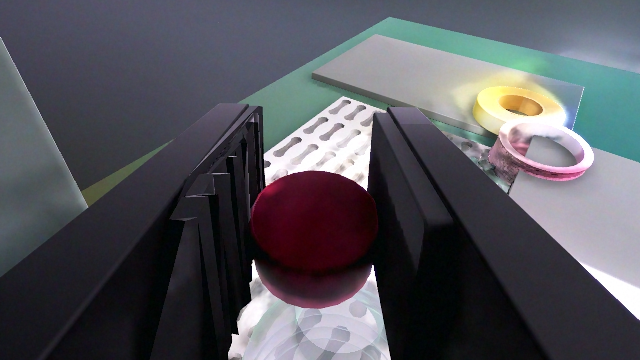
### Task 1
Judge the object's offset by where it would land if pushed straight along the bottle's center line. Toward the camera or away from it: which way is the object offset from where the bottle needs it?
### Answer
Away

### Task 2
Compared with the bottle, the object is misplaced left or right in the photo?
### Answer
Left

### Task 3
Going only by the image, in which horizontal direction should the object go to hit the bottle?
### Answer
Rightward

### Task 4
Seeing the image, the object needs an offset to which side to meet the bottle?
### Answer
The right

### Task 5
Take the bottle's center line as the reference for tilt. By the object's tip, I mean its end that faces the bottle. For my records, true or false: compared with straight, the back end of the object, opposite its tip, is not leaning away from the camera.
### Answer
True

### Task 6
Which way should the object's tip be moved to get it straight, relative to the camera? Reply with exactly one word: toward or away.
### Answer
toward

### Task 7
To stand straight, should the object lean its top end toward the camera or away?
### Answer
away
